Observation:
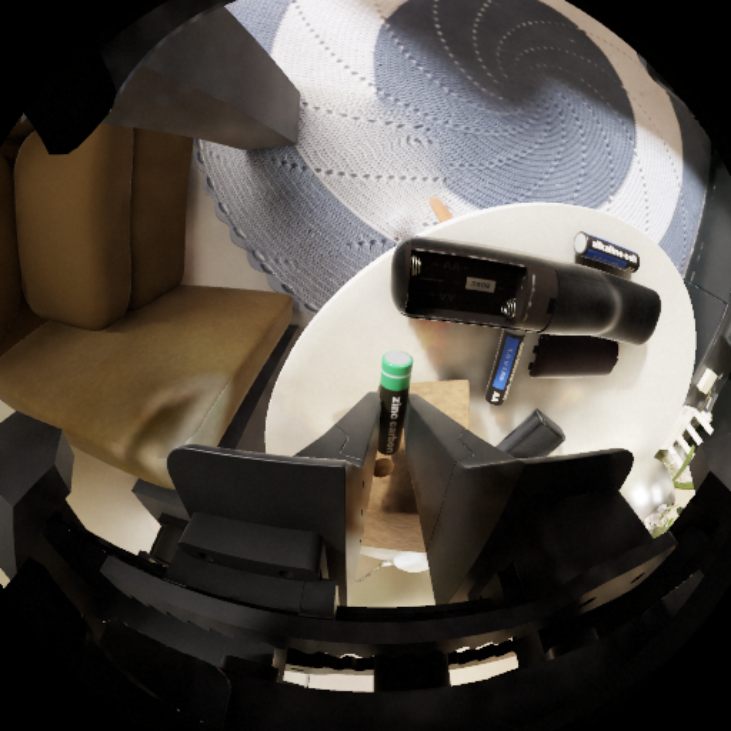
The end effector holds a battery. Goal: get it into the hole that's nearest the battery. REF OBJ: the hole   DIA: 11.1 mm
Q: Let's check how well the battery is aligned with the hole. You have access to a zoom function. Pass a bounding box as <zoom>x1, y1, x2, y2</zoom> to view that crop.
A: <zoom>300, 360, 450, 510</zoom>
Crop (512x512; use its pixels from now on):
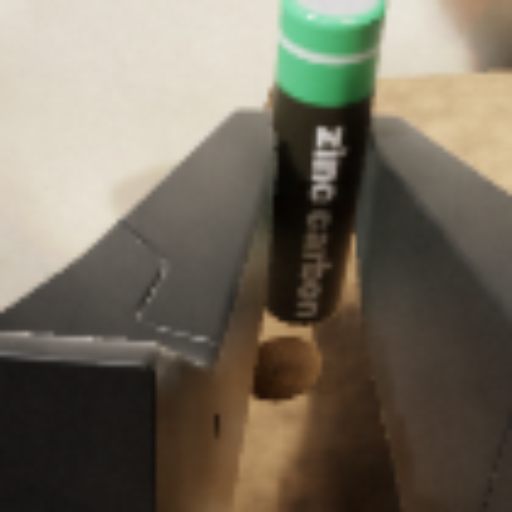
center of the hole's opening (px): (280, 368)
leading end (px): (299, 301)
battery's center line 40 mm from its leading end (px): (331, 29)
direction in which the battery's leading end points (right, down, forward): [-0.03, 0.83, 0.55]
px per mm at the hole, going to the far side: 5.8
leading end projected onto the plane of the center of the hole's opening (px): (316, 365)

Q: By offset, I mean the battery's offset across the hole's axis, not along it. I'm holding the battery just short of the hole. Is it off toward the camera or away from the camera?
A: It's off toward the camera.

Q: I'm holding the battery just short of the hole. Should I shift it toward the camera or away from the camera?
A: I should shift it away from the camera.

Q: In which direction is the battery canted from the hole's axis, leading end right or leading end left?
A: left

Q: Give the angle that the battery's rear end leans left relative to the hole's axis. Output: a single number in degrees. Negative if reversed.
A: -14.1

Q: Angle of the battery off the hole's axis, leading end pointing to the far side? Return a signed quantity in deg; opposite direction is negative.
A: +4.5

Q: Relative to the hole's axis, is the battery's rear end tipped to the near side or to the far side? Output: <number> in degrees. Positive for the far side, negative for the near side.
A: -4.5
